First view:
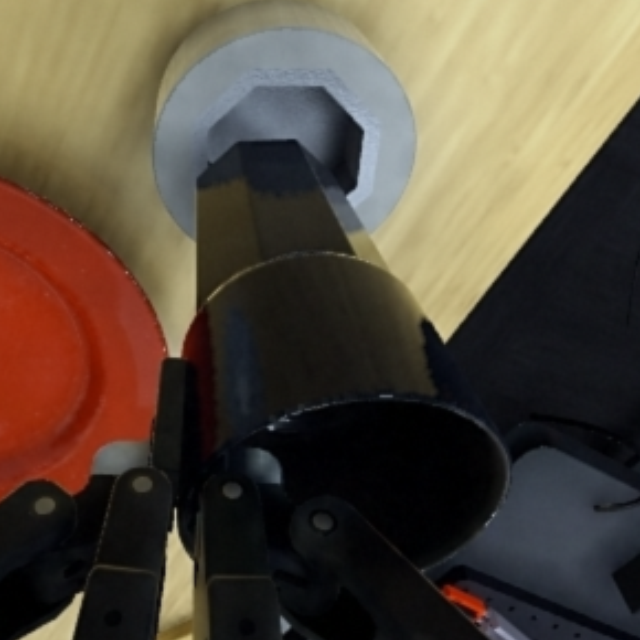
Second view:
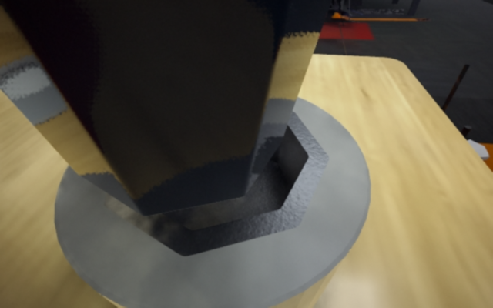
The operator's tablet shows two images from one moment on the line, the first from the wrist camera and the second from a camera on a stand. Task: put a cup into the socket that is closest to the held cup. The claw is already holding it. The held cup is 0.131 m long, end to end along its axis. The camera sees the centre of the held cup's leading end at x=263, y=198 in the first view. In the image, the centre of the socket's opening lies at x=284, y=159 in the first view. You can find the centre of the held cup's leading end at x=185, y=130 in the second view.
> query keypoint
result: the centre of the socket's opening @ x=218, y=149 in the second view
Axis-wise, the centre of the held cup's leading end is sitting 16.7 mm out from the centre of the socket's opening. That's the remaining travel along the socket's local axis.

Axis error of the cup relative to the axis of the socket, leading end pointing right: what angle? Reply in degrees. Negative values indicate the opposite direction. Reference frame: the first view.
-2.2

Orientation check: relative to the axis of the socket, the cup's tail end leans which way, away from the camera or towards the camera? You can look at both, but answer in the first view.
away

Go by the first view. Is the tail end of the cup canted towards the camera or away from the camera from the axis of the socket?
away

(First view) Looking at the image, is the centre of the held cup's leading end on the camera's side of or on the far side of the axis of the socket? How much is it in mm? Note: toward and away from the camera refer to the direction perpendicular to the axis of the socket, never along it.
far side, 6 mm

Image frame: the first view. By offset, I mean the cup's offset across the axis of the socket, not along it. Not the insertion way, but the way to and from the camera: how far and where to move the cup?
6 mm closer to the camera

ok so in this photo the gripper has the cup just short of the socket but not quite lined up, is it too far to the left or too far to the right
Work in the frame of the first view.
too far to the left

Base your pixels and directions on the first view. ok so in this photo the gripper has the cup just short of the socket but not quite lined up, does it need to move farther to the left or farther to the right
farther to the right
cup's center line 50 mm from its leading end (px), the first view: x=285, y=283
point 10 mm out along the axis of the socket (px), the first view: x=287, y=170
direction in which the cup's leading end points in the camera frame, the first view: [-0.10, -0.57, 0.82]
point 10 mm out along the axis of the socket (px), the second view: x=215, y=127
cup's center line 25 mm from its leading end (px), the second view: x=170, y=39
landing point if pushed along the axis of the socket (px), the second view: x=194, y=170
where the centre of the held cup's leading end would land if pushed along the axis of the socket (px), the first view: x=259, y=178
